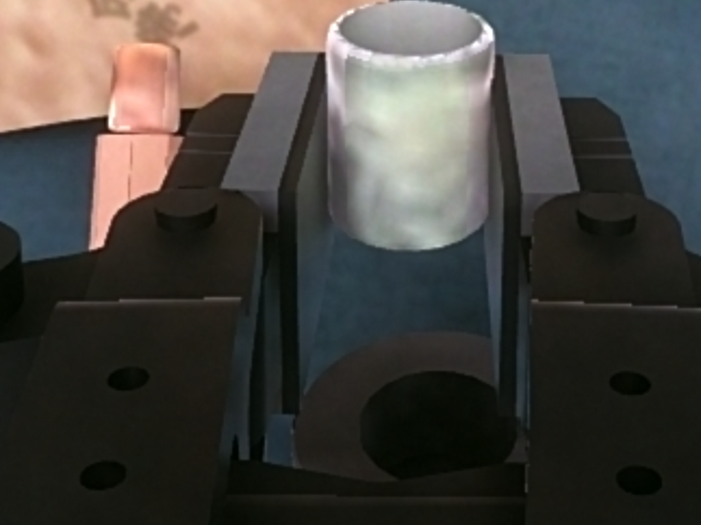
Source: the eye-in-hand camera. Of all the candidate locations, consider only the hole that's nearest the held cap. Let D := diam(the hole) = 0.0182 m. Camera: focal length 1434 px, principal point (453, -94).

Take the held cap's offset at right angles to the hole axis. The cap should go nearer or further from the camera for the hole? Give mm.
Nearer, 2.2 mm.

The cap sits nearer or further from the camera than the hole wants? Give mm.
Further, 2.2 mm.

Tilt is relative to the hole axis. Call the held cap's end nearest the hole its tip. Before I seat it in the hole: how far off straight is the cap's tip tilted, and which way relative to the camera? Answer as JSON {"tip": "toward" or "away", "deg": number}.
{"tip": "toward", "deg": 6}

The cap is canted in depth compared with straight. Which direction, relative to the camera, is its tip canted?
Toward the camera
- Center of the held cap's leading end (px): (408, 212)
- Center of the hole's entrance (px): (438, 425)
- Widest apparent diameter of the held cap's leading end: 161 px
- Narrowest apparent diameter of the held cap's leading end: 81 px
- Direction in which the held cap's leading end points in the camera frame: [-0.02, 0.95, 0.30]
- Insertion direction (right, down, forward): [-0.01, 0.92, 0.39]
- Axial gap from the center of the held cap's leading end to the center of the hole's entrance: 27.6 mm
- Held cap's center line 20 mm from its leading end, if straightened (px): (409, 49)
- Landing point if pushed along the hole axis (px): (408, 411)
